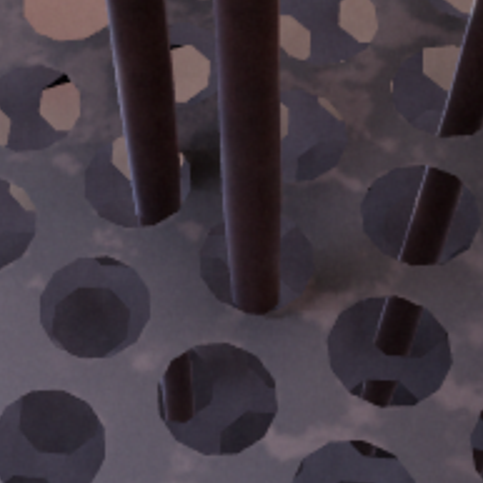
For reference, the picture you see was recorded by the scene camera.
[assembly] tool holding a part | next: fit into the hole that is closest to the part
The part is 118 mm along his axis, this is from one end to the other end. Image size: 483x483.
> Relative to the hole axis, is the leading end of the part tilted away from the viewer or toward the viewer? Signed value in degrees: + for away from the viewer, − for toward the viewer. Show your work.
Leading end at (255, 293)
20 mm back along its center line: (253, 150)
If it were straight, that would be at (251, 140)
The difference has a component of 9.6 px toward the viewer
At about 15.12 px/mm, that's 9.6 / 15.12 = 0.6 mm
Its tail end leans asin(0.6 / 20) = 2° that way, so its leading end points away from the viewer
Answer: +2
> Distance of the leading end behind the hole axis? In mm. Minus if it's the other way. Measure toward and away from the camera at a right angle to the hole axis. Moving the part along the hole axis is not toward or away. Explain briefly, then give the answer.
Leading end at (255, 293), hole at (255, 261)
Gap along the axis ≈ 1.0 mm
Pushed straight in, it lands at (256, 299)
Its miss has a component of 38.8 px toward the viewer
Scale that way ≈ 12.83 px/mm
Offset = 38.8 / 12.83 = 3.0 mm
Answer: -3.0
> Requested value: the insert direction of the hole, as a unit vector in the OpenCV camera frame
[0.19, 0.50, 0.85]
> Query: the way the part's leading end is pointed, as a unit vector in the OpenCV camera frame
[0.19, 0.47, 0.86]
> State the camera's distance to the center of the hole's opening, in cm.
9.7 cm
